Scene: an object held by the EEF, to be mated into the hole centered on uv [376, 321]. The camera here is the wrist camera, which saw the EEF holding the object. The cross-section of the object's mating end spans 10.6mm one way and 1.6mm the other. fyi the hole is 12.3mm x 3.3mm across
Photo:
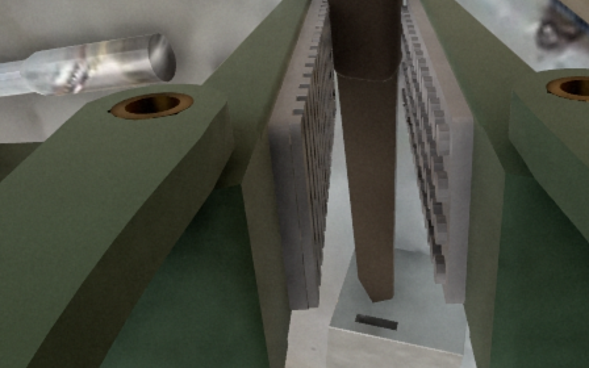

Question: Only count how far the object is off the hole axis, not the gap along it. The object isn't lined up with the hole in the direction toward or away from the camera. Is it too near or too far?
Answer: Too far
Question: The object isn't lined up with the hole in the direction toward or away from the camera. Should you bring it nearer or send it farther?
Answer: Nearer
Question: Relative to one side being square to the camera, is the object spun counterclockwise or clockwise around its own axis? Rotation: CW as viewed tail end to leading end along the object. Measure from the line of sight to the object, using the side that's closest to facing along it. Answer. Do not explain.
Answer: Clockwise
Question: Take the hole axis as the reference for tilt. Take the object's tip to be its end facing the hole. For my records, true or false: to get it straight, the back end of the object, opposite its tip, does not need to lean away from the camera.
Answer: False
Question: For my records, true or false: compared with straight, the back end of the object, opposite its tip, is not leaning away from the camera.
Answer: True
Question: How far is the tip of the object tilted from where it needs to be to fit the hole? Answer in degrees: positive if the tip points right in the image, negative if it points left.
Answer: +6°
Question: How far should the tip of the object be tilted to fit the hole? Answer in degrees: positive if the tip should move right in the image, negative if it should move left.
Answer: -6°
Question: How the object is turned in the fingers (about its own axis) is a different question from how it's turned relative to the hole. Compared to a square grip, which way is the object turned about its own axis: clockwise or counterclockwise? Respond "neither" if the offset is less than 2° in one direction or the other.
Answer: Clockwise
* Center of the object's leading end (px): [376, 301]
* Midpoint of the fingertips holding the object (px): [367, 57]
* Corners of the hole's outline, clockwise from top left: [357, 313], [398, 322], [396, 330], [354, 321]
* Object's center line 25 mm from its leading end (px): [373, 243]
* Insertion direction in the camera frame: [-0.09, 0.74, 0.66]
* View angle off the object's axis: 38°
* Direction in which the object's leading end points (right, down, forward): [0.03, 0.69, 0.72]
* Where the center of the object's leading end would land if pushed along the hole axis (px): [375, 307]
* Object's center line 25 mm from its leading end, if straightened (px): [385, 238]
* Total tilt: 8°
